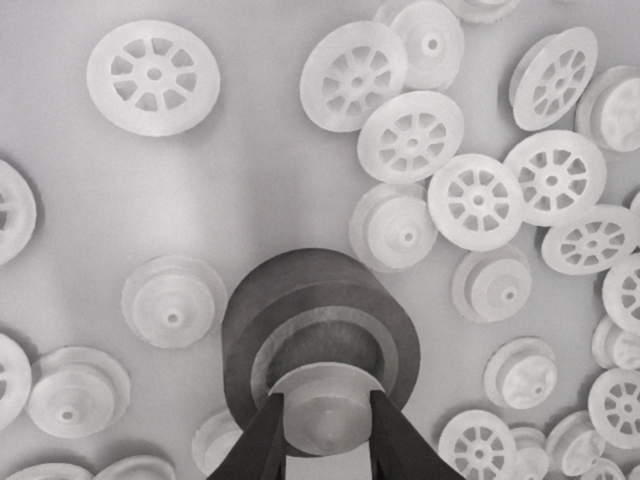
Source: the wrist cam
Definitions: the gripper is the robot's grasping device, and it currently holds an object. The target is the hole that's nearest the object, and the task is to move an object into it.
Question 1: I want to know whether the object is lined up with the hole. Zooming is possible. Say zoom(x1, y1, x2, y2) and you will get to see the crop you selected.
zoom(250, 270, 460, 480)
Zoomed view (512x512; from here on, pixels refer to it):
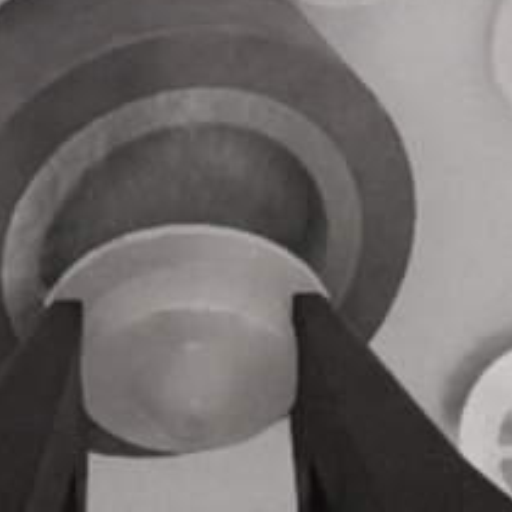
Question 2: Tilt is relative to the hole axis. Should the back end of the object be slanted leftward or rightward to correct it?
It should be slanted rightward.
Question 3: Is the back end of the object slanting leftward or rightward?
It slants leftward.
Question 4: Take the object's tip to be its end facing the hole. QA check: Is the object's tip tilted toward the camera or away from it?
The tip is tilted 10° toward the camera.
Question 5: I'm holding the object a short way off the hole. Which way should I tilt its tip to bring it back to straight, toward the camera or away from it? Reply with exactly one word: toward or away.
away
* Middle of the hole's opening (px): (187, 256)
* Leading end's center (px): (186, 320)
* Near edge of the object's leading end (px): (139, 222)
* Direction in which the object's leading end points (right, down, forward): [-0.02, -0.52, 0.85]
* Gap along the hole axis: 8 mm
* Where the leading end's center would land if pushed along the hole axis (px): (169, 274)
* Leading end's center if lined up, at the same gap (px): (206, 302)
